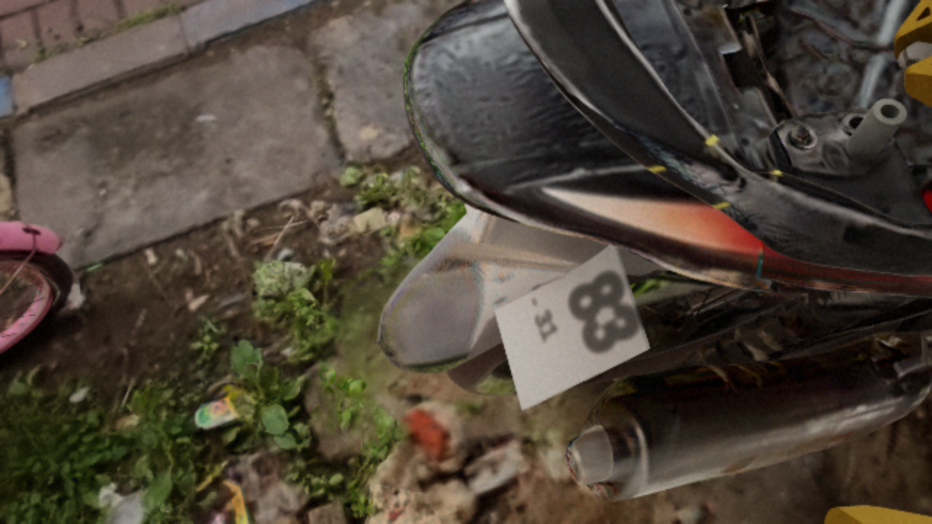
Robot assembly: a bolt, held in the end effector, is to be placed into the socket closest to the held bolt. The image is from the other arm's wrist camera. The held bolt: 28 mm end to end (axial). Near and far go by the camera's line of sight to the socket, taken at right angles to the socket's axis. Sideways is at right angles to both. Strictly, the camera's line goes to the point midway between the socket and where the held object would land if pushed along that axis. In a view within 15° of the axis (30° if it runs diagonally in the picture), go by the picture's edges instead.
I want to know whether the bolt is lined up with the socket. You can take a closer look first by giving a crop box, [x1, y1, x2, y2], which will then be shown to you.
[782, 10, 932, 160]
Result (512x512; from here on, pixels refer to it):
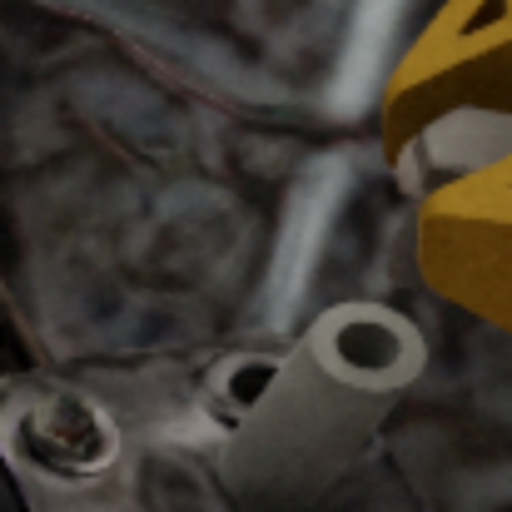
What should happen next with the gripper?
Swing the bolt's rear end 8 degrees right and 9 degrees away from the camera, pivoting on its bottom. Move the bolt 1.1 mm right and 5.0 mm away from the camera. Then guide it straight in.
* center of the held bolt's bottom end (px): (414, 271)
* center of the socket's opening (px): (368, 345)
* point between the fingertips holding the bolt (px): (399, 177)
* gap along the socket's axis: 20.4 mm
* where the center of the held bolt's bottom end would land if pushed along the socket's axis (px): (342, 364)
